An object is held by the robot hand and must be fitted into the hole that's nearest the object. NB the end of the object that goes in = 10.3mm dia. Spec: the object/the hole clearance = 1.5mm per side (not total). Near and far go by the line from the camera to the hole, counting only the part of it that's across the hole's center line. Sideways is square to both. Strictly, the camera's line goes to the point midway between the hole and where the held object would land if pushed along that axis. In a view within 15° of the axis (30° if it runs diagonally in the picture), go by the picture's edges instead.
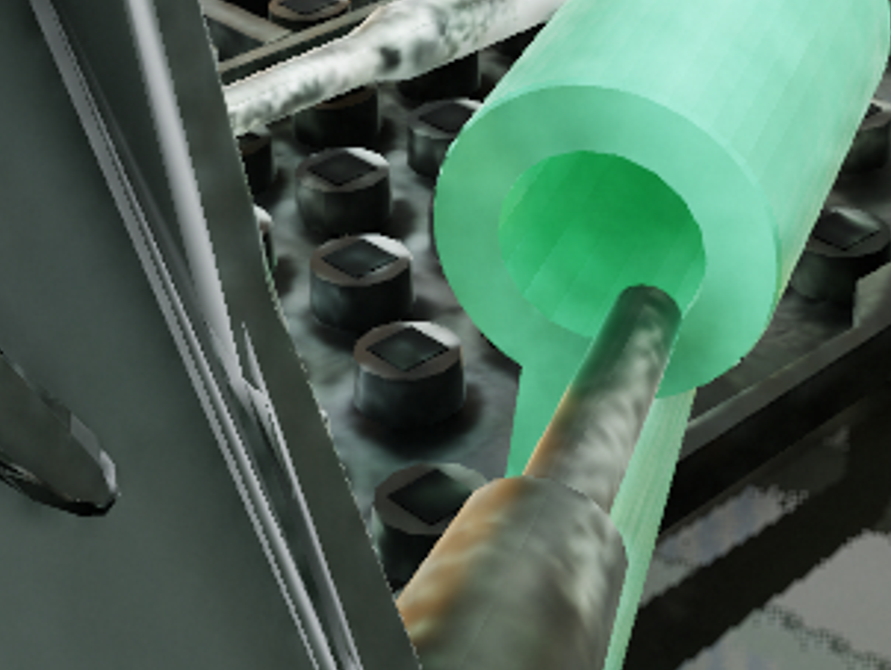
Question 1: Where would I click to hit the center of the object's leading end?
(646, 315)
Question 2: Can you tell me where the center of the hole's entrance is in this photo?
(600, 248)
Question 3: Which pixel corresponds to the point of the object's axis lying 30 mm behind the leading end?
(502, 636)
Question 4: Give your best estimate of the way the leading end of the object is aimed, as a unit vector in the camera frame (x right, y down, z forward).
[0.32, -0.49, 0.81]
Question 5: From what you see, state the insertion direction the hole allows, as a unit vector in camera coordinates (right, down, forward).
[0.36, -0.47, 0.81]
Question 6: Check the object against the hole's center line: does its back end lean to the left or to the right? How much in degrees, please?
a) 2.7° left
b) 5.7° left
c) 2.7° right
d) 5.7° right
c
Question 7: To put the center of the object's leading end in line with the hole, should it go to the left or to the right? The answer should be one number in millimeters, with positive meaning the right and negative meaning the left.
-4.5
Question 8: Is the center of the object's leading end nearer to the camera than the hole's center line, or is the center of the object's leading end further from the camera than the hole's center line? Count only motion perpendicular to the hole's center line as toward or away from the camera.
Further
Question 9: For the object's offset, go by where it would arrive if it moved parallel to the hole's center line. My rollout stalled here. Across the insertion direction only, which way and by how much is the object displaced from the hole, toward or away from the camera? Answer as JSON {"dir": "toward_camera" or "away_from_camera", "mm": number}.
{"dir": "away_from_camera", "mm": 0.6}
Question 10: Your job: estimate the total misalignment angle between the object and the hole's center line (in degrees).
2.7°
